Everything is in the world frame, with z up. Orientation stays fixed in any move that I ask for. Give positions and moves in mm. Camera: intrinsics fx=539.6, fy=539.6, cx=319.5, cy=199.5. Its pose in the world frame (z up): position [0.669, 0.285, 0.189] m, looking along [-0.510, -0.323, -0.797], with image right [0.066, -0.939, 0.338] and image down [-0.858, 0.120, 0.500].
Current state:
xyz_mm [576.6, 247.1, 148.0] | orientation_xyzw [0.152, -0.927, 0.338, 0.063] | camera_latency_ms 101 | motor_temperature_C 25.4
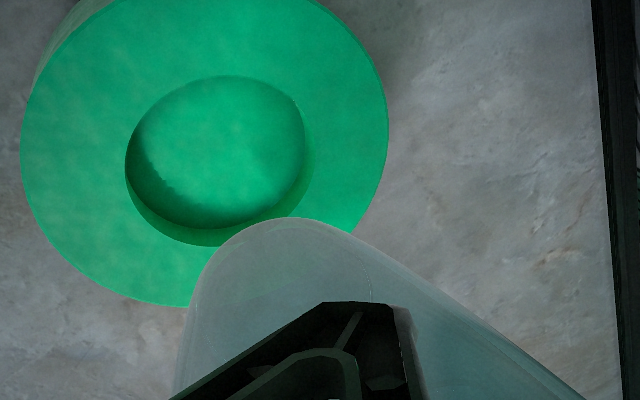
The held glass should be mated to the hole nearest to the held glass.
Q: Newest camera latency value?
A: 101 ms
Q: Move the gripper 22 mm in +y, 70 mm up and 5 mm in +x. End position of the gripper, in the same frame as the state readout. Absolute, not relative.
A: [581.6, 269.1, 218.0]
